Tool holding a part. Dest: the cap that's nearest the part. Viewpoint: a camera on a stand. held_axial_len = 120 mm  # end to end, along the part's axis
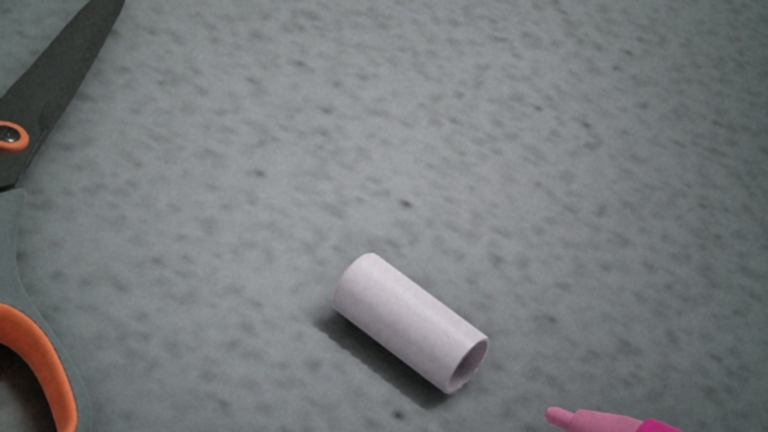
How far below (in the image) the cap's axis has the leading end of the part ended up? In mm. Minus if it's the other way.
-2

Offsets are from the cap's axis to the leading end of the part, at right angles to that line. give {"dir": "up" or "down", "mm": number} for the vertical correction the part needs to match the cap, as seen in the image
{"dir": "down", "mm": 2}

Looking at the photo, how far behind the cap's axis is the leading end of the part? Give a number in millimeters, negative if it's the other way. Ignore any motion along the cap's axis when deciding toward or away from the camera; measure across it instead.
-6

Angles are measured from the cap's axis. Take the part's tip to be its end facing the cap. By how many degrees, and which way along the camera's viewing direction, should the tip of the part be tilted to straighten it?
7° toward the camera

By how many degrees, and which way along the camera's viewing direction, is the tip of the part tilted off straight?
7° away from the camera

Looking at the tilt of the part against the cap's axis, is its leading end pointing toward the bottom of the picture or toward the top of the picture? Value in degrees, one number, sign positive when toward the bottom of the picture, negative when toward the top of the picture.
13

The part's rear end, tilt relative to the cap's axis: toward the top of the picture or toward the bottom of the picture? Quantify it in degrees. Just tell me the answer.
13° up
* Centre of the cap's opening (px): [467, 366]
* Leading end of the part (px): [547, 412]
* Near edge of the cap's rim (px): [460, 360]
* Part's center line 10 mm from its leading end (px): [586, 429]
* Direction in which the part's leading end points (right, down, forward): [-0.83, -0.32, 0.44]
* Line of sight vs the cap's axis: 74°
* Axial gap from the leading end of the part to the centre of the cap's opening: 23 mm
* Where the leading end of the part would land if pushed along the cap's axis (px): [467, 353]
